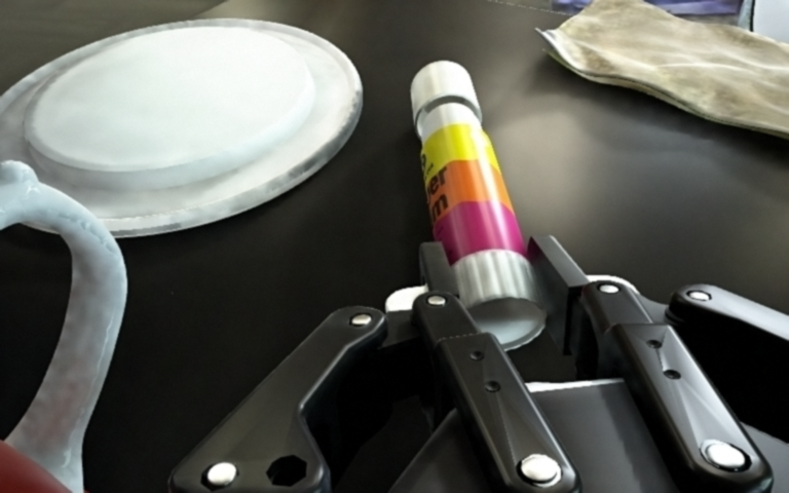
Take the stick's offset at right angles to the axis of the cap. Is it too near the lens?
Yes

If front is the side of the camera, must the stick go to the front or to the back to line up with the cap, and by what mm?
To the back, 2 mm.
